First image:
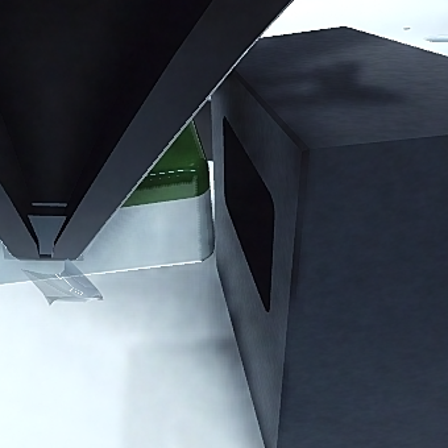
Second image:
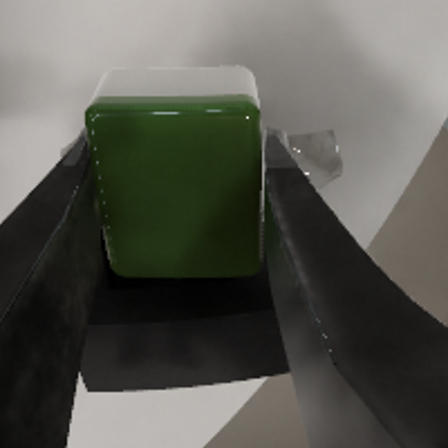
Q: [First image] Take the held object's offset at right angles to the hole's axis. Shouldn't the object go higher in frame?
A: No
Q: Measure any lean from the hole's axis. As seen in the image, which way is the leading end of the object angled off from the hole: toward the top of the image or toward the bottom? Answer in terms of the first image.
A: top
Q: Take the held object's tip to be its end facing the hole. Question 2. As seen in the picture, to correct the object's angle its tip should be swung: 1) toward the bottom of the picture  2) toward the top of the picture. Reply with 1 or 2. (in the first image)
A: 1
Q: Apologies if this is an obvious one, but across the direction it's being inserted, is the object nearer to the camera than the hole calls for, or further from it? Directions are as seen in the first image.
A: further
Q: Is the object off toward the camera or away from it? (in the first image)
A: away
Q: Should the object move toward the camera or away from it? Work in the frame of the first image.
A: toward
